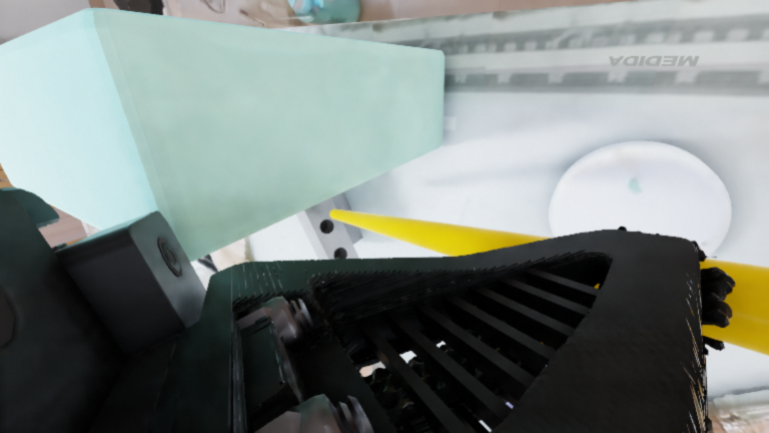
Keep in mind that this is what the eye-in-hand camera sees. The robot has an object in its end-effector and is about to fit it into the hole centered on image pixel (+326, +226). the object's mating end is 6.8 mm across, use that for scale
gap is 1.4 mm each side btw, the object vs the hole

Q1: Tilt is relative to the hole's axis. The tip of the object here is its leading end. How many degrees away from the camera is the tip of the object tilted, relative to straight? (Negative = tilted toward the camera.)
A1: -5°

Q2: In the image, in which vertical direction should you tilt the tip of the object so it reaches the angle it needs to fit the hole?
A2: Down

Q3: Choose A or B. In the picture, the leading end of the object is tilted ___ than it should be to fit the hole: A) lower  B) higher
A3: B

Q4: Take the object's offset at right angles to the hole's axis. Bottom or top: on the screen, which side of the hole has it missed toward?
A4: top

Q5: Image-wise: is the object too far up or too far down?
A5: Too far up

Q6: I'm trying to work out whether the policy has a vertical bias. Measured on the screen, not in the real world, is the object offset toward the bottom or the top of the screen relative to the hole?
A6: Top
